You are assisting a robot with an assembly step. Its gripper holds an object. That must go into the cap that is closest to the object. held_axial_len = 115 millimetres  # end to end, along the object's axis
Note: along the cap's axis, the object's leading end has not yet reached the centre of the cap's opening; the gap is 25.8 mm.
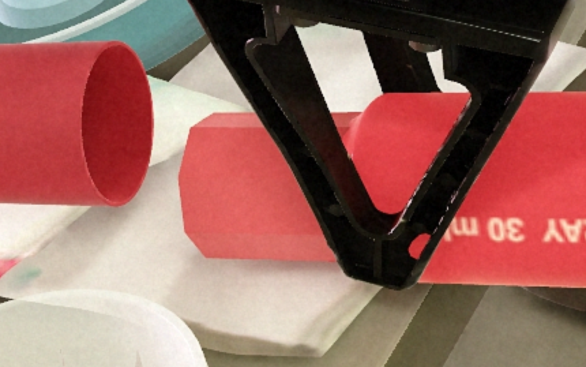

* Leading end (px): [209, 185]
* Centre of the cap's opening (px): [117, 123]
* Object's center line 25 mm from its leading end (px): [327, 186]
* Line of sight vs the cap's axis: 63.4 deg
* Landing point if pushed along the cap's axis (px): [92, 183]

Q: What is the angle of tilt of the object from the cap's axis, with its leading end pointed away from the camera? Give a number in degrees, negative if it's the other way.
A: 0.8

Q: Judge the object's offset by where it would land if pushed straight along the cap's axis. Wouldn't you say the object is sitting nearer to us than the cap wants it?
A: Yes

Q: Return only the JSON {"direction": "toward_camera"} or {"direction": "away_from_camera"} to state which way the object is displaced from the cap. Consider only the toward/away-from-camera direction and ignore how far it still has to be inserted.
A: {"direction": "toward_camera"}

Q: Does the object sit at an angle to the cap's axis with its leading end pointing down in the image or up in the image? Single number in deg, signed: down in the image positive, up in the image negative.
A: 0.0
